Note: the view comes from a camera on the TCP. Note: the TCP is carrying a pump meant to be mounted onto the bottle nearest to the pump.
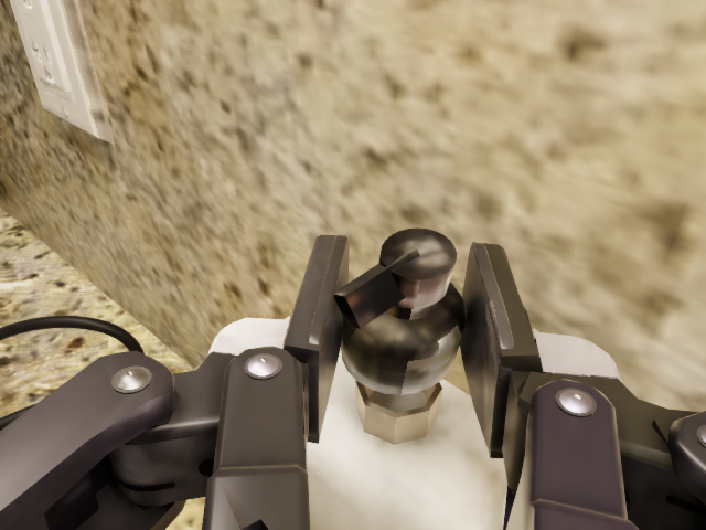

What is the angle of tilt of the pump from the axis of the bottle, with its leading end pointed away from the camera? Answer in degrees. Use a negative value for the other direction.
+10.6
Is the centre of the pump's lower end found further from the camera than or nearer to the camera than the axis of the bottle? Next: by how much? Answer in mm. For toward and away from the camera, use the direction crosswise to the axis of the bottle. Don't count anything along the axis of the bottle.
0 mm
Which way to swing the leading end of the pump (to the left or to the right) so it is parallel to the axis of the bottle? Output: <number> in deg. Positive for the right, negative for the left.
+5.2
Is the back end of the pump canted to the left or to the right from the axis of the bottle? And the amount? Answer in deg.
5.2° right
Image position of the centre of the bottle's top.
(398, 384)
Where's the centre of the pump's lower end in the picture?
(398, 348)
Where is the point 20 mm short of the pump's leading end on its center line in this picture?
(410, 288)
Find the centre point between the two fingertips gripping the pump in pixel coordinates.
(405, 287)
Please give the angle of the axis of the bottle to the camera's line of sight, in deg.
43.5
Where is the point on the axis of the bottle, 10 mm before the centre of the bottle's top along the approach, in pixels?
(400, 352)
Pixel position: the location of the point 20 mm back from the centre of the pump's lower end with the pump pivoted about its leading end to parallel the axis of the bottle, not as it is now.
(402, 275)
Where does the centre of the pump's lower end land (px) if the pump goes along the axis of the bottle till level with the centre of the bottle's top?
(396, 384)
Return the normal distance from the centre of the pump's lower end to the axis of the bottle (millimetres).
0
